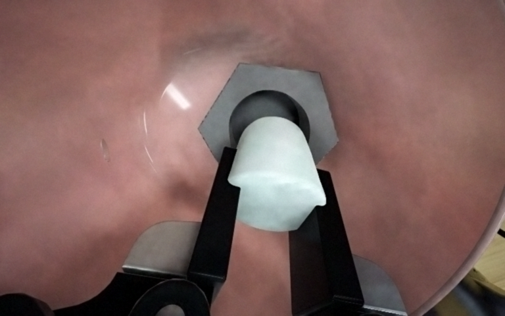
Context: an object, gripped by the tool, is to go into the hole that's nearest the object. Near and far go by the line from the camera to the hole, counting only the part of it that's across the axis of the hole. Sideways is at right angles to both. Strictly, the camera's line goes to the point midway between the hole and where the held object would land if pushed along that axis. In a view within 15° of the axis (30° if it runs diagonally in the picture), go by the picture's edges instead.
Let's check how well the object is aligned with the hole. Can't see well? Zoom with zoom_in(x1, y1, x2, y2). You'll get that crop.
zoom_in(160, 40, 380, 260)
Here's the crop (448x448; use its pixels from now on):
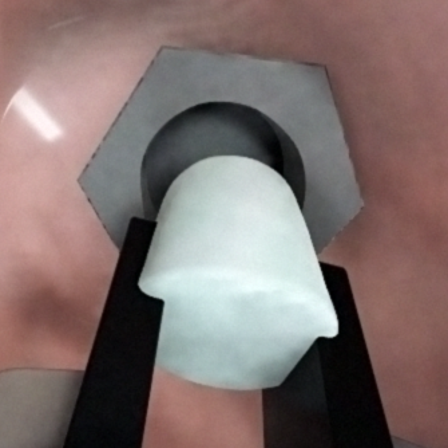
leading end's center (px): (229, 217)
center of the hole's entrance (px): (225, 194)
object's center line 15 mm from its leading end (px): (229, 272)
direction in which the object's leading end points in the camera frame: [0.08, -0.65, 0.76]
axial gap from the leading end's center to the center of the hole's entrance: 5 mm
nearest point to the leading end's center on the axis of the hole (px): (228, 202)
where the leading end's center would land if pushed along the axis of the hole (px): (226, 207)
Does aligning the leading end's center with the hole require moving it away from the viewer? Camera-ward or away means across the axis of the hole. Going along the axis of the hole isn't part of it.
no
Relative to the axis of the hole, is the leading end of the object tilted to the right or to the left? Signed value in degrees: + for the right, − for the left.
13
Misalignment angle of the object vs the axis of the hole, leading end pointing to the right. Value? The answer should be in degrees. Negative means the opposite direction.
13
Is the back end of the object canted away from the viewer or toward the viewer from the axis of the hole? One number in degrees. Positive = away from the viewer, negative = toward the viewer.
13
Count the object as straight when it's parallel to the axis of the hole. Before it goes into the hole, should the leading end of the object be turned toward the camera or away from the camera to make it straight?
away
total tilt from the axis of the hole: 18 degrees
